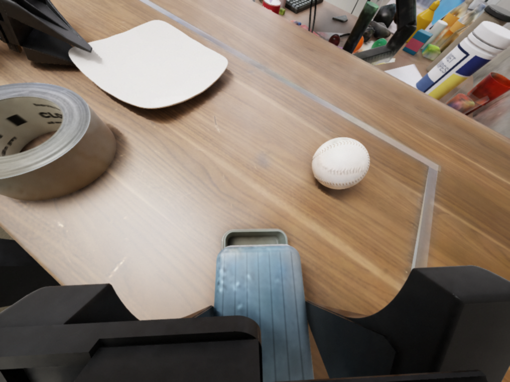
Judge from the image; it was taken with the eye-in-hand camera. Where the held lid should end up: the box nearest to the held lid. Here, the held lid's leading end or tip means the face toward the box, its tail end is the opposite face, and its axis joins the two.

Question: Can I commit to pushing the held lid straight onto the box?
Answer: Not yet. Swing the held lid's tail end 9 degrees to the right and 4 degrees toward the top of the picture, pivoting on its leading end. Shift the held lid 2 mm to the right and 21 mm toward the top of the picture. Then guide it straight on.
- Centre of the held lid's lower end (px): x=259, y=315
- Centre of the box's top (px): x=258, y=285
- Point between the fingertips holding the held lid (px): x=259, y=308
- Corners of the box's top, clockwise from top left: x=224, y=230, x=285, y=229, x=300, y=354, x=219, y=365
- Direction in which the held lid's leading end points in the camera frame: [0.00, 0.35, 0.94]
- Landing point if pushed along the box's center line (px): x=256, y=310
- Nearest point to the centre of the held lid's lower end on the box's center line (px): x=261, y=288
